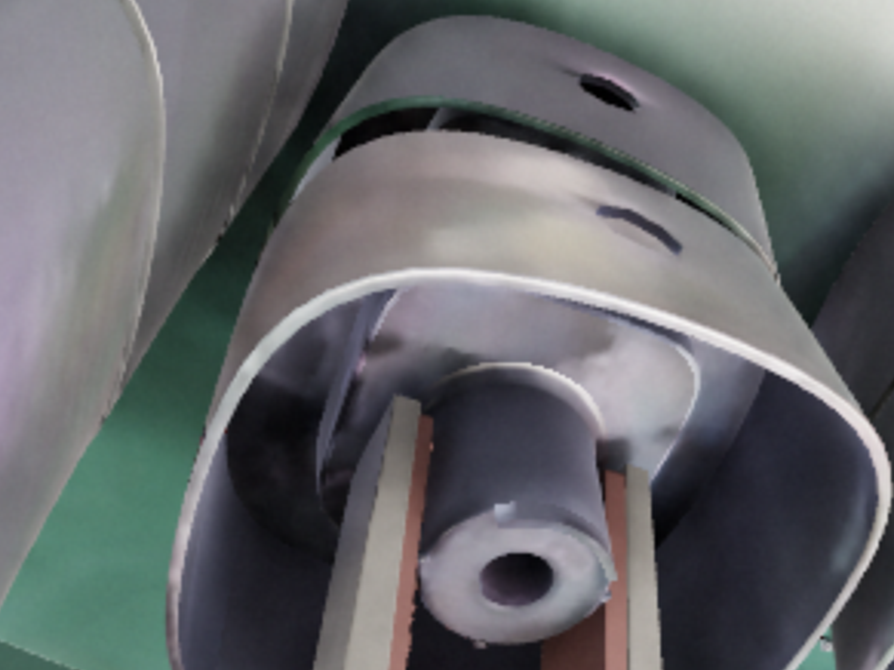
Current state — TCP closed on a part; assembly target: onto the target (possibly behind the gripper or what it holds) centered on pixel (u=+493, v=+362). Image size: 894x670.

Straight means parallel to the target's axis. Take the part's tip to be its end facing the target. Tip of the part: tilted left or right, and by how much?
Left by 9.8°
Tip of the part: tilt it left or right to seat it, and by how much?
Right by 9.8°
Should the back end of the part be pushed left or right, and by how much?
Left, 9.8°
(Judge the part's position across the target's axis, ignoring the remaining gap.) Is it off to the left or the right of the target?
right
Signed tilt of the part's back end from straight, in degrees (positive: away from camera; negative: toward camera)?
-6.3°
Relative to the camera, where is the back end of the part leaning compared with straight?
Toward the camera
